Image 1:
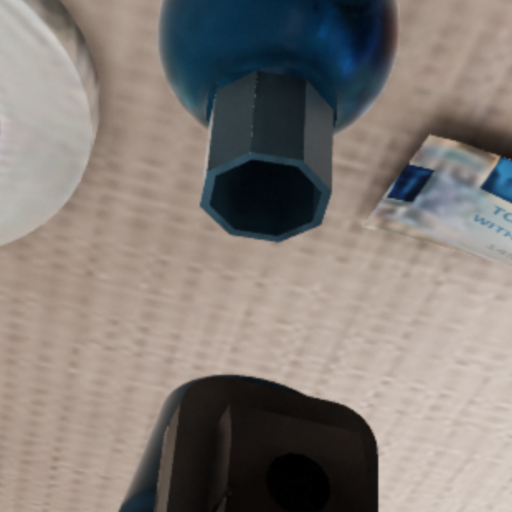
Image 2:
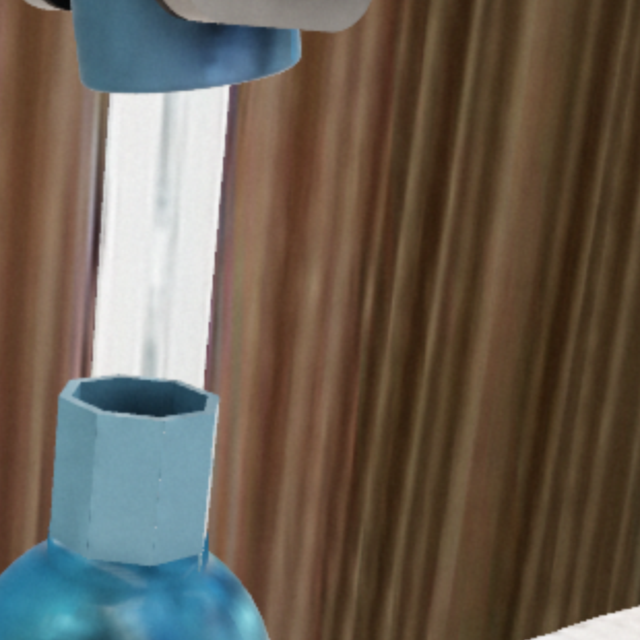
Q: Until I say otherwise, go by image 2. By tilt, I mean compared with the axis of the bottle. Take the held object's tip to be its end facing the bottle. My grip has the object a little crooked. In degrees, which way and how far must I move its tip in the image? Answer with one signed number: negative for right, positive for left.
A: 11°

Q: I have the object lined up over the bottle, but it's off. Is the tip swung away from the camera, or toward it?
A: Away from the camera.

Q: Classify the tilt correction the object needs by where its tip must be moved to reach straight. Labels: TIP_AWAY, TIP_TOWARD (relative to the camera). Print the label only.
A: TIP_TOWARD

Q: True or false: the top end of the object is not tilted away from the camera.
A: True

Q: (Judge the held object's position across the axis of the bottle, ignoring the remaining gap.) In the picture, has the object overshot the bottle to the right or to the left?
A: It has overshot to the right.

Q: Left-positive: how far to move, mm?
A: 2.7 mm
